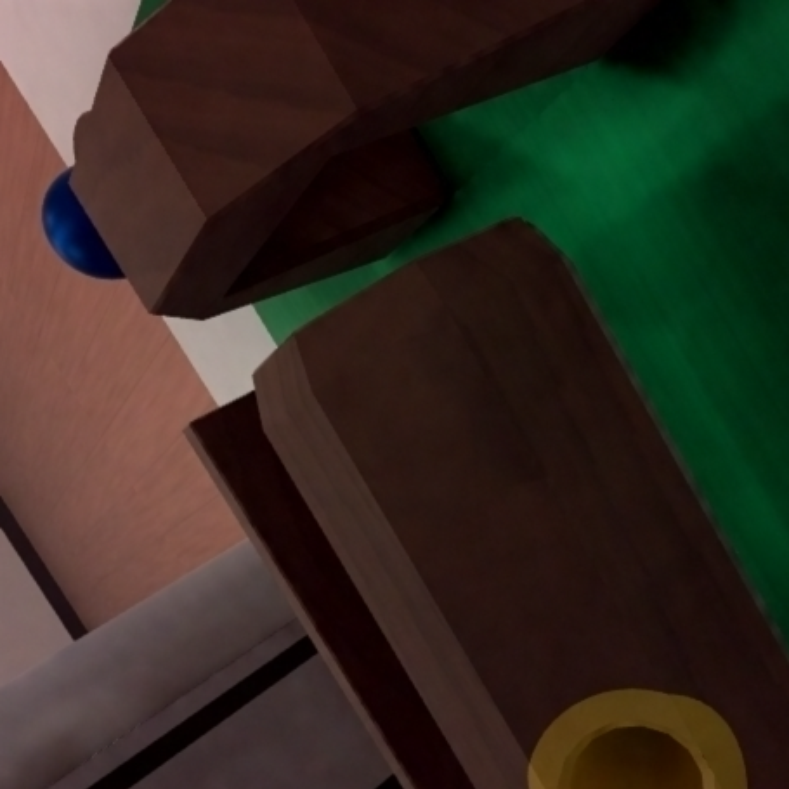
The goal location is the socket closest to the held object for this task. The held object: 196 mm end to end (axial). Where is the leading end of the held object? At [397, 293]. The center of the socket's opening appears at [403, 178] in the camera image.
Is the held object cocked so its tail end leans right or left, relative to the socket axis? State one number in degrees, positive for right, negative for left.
-1
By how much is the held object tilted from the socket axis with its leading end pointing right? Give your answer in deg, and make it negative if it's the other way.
1
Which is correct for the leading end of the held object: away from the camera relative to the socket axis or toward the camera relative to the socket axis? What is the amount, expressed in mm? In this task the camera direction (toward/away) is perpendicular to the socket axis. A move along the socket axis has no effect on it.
toward, 9 mm
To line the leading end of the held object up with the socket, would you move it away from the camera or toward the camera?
away
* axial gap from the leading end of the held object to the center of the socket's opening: 9 mm
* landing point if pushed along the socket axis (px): [333, 186]
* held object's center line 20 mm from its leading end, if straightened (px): [536, 527]
